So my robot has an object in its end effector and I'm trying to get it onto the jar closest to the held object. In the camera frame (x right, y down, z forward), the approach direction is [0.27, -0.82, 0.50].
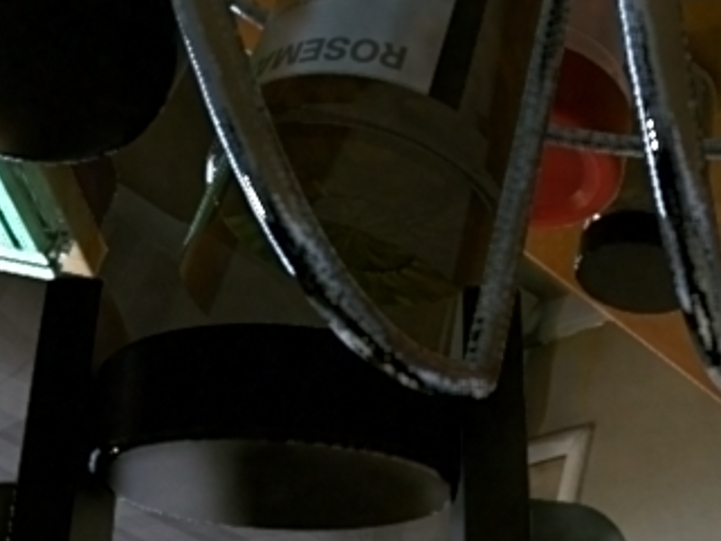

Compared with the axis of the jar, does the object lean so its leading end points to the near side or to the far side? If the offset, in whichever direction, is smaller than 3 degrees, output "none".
near side
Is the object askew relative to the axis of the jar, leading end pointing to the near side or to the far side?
near side
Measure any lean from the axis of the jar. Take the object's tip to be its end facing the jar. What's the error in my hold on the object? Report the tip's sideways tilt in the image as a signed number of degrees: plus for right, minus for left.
-14°
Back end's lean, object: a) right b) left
a
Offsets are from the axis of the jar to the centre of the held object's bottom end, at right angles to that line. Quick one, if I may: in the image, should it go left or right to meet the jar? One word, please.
right
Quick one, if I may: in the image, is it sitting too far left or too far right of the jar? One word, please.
left
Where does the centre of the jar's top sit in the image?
(352,229)
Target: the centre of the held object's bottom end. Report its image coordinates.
(281,394)
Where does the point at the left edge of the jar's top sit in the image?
(219,186)
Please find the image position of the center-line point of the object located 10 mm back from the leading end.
(276,472)
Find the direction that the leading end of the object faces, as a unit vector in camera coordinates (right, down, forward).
[0.03, -0.90, 0.43]
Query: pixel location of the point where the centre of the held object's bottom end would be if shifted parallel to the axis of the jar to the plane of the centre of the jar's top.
(337,224)
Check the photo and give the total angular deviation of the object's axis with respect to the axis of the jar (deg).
15
